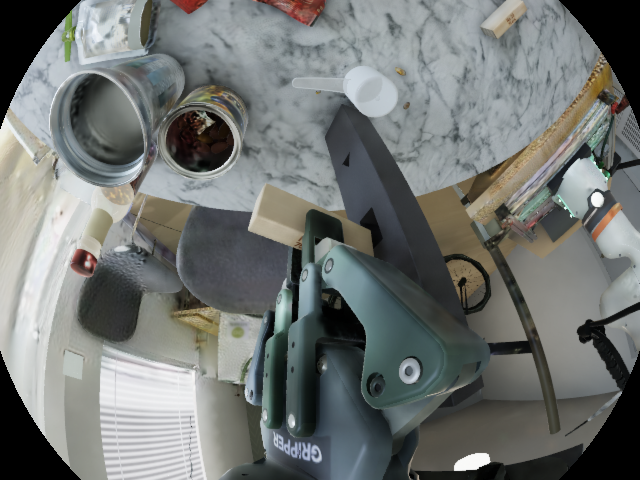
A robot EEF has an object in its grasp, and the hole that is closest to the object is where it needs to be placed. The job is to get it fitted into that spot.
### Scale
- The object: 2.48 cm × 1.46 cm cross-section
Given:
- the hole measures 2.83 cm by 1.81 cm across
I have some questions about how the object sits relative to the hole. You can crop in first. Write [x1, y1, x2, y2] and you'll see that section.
[200, 140, 440, 380]
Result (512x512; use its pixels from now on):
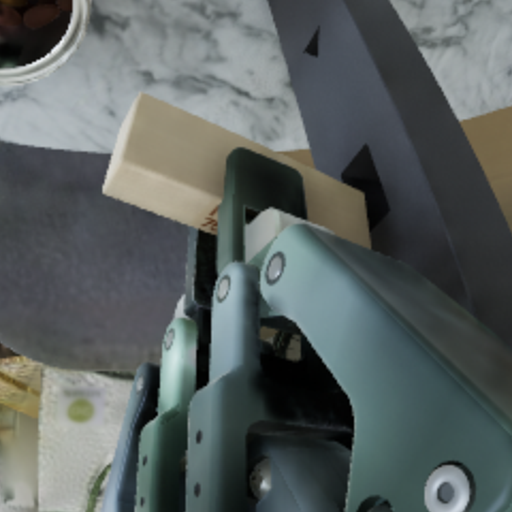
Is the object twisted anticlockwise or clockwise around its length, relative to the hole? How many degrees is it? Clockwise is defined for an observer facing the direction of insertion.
Clockwise, 1.3°
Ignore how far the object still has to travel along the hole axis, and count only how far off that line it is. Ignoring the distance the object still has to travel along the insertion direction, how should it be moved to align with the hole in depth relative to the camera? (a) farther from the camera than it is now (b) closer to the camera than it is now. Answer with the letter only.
a
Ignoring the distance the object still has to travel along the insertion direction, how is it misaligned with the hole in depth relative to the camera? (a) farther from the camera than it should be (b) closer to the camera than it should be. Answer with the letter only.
b
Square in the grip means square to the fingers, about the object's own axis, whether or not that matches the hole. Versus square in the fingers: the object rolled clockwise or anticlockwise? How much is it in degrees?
Clockwise, 3.7°
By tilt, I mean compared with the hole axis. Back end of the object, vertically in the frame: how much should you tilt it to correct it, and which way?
13.2°, down
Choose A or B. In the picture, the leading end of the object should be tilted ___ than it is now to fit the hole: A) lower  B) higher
B
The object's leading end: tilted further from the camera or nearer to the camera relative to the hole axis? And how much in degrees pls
Further, 1.1°
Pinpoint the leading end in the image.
[353, 235]
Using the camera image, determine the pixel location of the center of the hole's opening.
[363, 191]
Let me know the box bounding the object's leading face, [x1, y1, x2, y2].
[336, 192, 374, 281]
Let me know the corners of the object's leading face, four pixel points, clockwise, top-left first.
[336, 215], [365, 192], [374, 259], [341, 281]
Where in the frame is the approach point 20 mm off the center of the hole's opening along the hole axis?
[311, 182]
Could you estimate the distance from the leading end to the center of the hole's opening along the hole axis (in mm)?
8 mm
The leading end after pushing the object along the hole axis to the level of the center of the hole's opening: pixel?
[375, 238]
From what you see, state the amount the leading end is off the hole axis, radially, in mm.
18 mm
